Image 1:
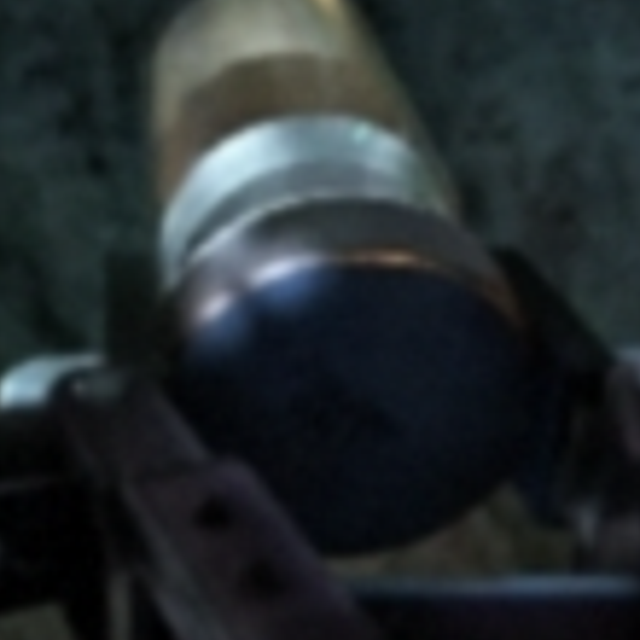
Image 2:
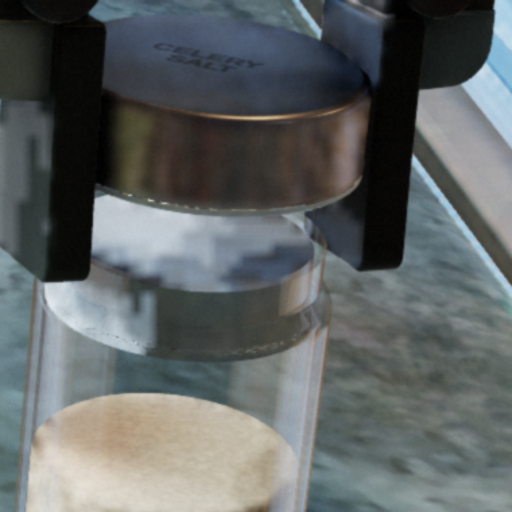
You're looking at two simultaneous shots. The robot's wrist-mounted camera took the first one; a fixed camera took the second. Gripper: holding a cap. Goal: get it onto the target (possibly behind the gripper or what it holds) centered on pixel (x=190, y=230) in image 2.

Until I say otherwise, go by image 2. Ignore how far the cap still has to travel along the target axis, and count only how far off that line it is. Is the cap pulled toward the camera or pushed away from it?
pulled

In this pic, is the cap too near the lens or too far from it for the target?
Too near

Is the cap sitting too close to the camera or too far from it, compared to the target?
Too close

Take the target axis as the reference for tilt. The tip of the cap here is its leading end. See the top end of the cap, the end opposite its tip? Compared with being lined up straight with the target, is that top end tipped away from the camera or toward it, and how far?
Away from the camera, 2 degrees.

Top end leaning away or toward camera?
away

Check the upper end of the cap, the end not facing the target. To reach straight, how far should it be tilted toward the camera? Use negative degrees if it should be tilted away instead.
2°

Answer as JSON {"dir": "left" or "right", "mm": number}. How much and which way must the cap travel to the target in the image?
{"dir": "left", "mm": 1.0}

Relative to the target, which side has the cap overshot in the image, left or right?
Right
